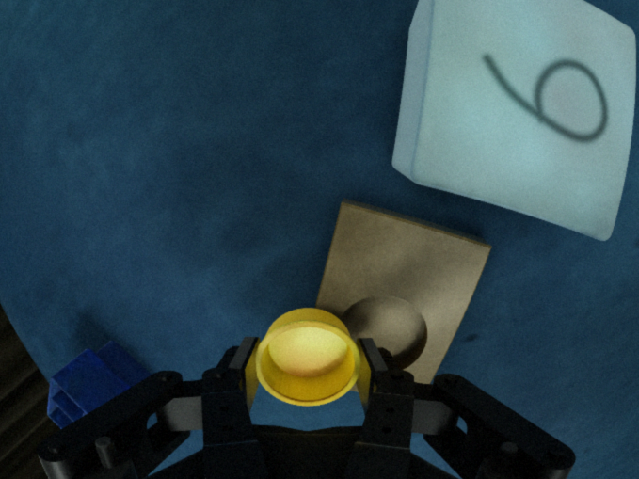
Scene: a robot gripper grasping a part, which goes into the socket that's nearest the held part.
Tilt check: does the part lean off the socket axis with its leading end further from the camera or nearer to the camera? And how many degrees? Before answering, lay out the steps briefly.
Leading end at [307, 344]
10 mm back along its center line: [307, 356]
If it were straight, that would be at [303, 356]
The difference has a component of 0.4 px nearer to the camera
At about 1.74 px/mm, that's 0.4 / 1.74 = 0.2 mm
Its tail end leans asin(0.2 / 10) = 1° that way, so its leading end points further from the camera
=> further, 1°

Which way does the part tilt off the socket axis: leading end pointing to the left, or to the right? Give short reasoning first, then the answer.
Leading end at [307, 344]
10 mm back along its center line: [307, 356]
If it were straight, that would be at [303, 356]
The difference has a component of 3.9 px to the right
At about 2.17 px/mm, that's 3.9 / 2.17 = 1.8 mm
Its tail end leans asin(1.8 / 10) = 10° that way, so its leading end points to the left
=> left

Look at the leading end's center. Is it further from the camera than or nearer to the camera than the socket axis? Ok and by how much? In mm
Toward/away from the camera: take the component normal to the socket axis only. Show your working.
Leading end at [307, 344], socket at [381, 338]
Gap along the axis ≈ 8.6 mm
Pushed straight in, it lands at [311, 335]
Its miss has a component of 8.2 px further from the camera
Scale that way ≈ 1.69 px/mm
Offset = 8.2 / 1.69 = 4.9 mm
=> further, 4.9 mm

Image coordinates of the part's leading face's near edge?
[311, 306]

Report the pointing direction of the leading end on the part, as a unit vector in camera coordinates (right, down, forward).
[0.04, -0.32, 0.95]

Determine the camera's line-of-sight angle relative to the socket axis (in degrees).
32°

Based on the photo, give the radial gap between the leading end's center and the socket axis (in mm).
35.3 mm
